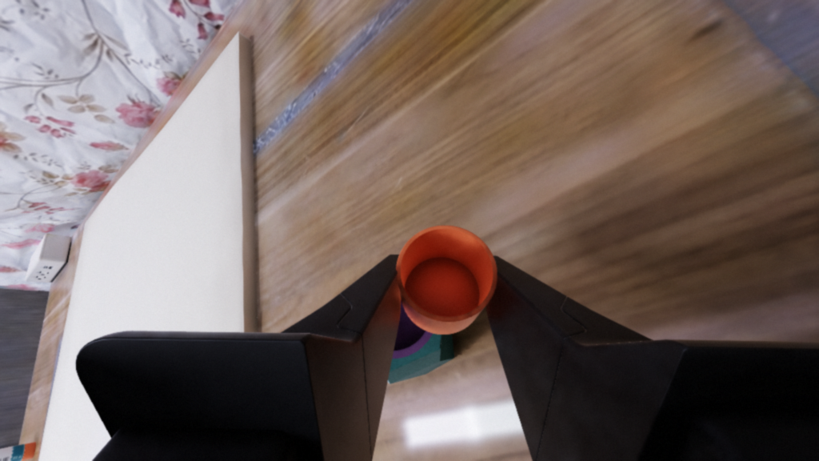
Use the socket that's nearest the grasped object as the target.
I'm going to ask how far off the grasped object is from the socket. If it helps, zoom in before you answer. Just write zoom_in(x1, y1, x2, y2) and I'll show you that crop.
zoom_in(280, 171, 570, 461)
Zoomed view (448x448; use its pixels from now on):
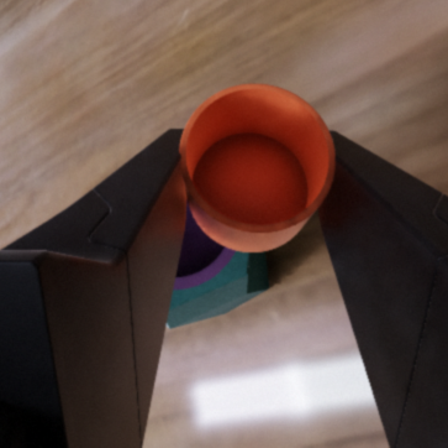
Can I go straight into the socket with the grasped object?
Not yet. Swing the grasped object's rear end 9 deg away from the camera, pivoting on its leading end. Move the grasped object 1.9 cm left and 0.8 cm away from the camera. Then guide it straight in.
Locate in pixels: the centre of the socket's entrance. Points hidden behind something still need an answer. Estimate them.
(176, 221)
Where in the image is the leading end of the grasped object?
(249, 188)
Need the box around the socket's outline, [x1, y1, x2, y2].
[121, 171, 230, 277]
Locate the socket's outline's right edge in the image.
(230, 214)
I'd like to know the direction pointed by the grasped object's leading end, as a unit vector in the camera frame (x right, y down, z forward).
[0.03, 0.44, 0.90]
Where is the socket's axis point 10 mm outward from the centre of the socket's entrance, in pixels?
(172, 207)
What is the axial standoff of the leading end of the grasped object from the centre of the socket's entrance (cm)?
3.4 cm
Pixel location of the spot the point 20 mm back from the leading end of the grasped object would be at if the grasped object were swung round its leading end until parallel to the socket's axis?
(251, 146)
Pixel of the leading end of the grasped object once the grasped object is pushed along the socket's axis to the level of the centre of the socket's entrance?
(246, 239)
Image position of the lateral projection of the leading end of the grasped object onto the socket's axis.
(162, 168)
